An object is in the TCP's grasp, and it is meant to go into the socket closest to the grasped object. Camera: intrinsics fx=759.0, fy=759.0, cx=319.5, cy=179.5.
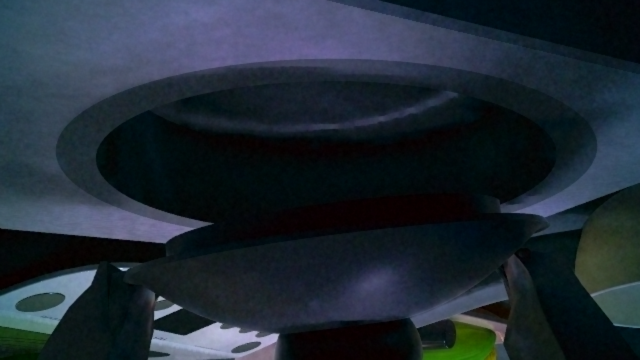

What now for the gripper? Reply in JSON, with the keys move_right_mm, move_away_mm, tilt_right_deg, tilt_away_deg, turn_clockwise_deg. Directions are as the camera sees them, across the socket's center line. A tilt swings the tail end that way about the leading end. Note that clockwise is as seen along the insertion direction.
{"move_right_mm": -0.9, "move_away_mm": -3.9, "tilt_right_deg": -7, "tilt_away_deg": -8, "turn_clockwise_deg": 0}
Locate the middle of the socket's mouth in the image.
(326,177)
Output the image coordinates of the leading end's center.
(332,227)
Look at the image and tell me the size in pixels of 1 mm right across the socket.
7.1
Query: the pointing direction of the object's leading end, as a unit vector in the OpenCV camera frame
[-0.13, -0.98, 0.18]
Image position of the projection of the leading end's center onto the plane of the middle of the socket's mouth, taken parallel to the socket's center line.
(332,185)
